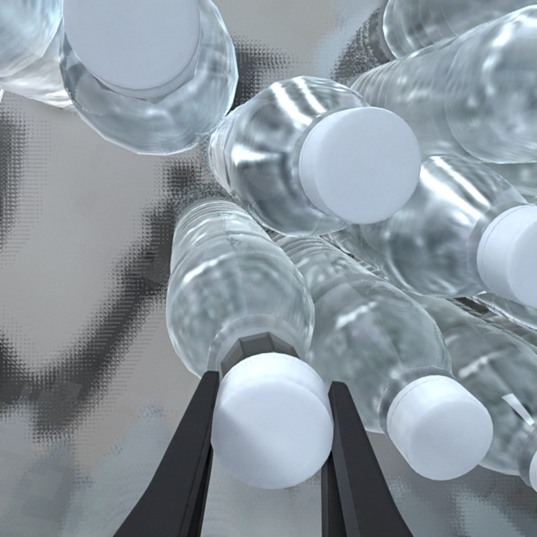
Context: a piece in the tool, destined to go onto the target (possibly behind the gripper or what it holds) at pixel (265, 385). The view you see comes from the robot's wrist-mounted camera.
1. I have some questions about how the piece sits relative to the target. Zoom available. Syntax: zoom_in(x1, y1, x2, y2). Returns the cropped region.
zoom_in(180, 320, 340, 480)
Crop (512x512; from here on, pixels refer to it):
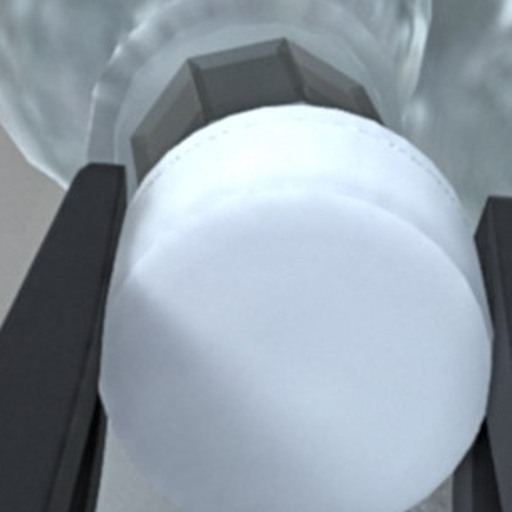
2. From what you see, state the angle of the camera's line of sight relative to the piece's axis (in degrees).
29
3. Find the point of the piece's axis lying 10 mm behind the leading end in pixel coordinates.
(295, 341)
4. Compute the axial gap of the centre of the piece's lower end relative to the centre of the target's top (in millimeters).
8.8
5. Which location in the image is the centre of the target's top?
(274, 211)
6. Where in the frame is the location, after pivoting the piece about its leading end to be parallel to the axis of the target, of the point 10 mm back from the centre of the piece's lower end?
(320, 344)
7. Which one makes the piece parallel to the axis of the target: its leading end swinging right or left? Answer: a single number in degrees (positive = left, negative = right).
+9
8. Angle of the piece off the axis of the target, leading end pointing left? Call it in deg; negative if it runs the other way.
-9
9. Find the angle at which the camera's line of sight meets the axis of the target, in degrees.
30
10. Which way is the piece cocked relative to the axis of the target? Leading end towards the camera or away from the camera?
Away
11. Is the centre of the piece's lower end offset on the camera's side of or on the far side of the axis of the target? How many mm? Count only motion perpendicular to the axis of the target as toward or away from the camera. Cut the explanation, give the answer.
0.6 mm to the far side
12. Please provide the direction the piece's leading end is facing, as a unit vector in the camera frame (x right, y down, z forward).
[0.01, -0.21, 0.98]
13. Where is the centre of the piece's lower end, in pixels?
(295, 272)
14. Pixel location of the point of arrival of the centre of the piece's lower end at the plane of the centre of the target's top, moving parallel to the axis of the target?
(276, 217)
